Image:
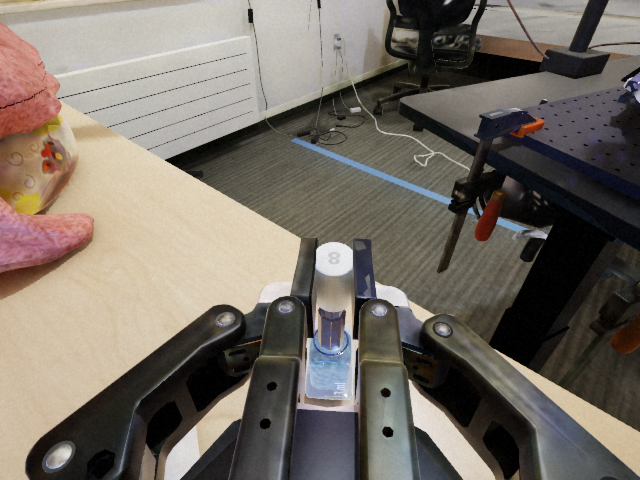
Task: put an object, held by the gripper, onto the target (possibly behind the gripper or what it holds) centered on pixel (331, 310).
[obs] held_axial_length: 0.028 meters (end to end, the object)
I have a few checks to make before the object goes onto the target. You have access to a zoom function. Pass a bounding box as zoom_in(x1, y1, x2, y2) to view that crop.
zoom_in(250, 220, 390, 360)
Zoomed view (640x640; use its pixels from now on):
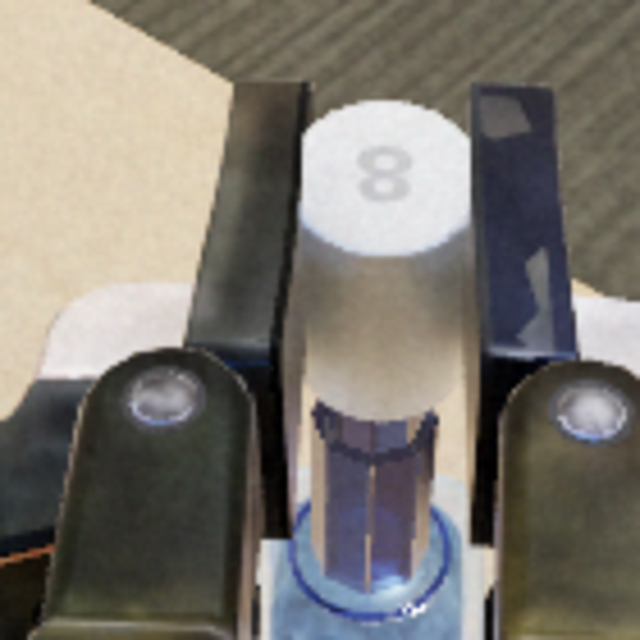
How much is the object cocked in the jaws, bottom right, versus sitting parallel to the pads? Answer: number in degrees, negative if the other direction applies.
0
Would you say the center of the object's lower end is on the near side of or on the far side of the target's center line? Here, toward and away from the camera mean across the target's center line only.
near side
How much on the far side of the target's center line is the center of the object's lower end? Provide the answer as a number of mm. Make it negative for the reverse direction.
-3
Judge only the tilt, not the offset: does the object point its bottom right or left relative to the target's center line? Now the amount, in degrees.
1° right
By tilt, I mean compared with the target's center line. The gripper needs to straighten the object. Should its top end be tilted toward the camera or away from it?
away
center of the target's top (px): (374,413)
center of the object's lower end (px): (381,342)
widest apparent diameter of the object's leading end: 180 px
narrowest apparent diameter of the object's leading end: 155 px
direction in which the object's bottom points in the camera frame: [0.02, 0.64, 0.77]
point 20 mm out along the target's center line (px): (379,285)
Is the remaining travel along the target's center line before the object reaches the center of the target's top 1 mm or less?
no
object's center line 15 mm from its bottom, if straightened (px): (386,235)
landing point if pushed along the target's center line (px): (377,438)
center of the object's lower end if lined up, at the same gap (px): (378,317)
